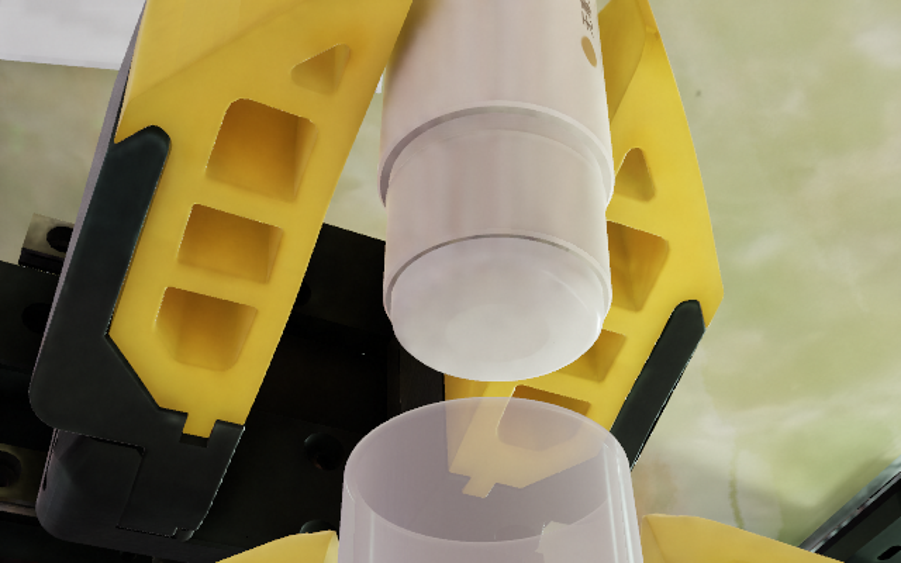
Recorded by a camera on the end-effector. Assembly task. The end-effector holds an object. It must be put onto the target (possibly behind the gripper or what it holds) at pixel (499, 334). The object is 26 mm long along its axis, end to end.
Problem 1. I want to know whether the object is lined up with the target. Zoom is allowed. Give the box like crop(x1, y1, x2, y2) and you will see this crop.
crop(210, 133, 640, 563)
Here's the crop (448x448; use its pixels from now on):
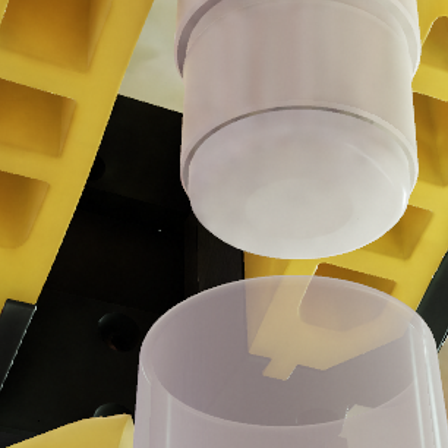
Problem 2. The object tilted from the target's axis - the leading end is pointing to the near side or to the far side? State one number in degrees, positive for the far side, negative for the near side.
+5
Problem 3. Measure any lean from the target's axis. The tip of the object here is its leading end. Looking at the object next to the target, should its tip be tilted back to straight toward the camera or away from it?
Its tip should be tilted back toward the camera.
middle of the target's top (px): (301, 210)
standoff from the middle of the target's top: 14.1 mm
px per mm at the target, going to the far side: 6.1
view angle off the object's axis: 59°
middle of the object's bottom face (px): (287, 358)
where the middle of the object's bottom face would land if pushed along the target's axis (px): (283, 222)
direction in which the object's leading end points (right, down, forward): [-0.01, -0.75, 0.66]
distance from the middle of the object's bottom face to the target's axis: 2.5 mm
